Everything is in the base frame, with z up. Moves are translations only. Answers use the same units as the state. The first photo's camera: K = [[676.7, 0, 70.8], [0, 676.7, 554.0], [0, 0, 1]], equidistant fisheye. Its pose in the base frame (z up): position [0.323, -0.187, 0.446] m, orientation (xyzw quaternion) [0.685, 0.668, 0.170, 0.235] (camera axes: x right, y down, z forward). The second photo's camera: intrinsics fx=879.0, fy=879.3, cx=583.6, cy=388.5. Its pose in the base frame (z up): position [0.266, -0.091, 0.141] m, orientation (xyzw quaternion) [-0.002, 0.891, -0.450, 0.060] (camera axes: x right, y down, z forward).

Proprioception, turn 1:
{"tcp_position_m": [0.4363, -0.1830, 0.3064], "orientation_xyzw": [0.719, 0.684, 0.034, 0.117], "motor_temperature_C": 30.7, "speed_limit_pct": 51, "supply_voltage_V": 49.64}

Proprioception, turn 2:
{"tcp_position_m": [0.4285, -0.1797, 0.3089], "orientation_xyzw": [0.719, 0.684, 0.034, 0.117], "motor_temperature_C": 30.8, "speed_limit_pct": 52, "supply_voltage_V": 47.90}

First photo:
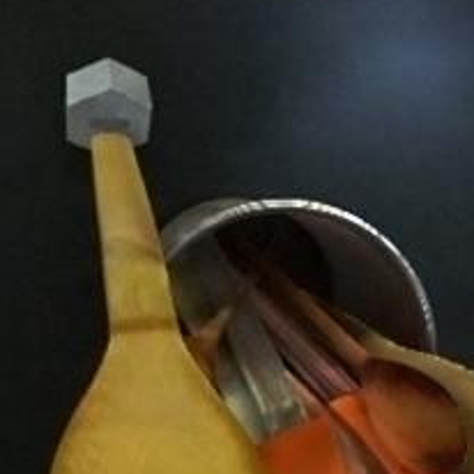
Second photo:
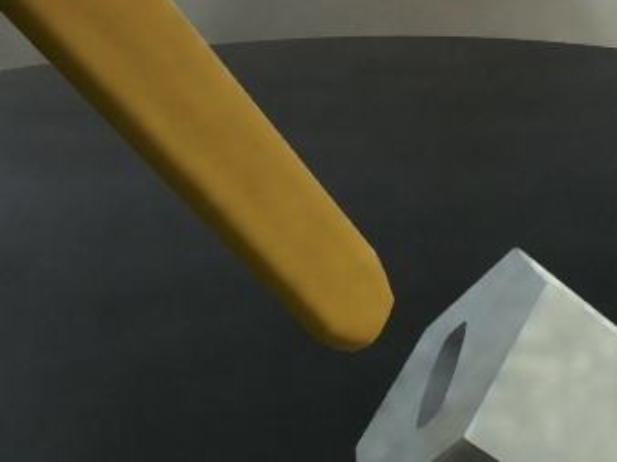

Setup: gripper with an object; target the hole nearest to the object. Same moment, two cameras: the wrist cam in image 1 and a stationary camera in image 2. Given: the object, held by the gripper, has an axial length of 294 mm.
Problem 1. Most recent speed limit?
52%
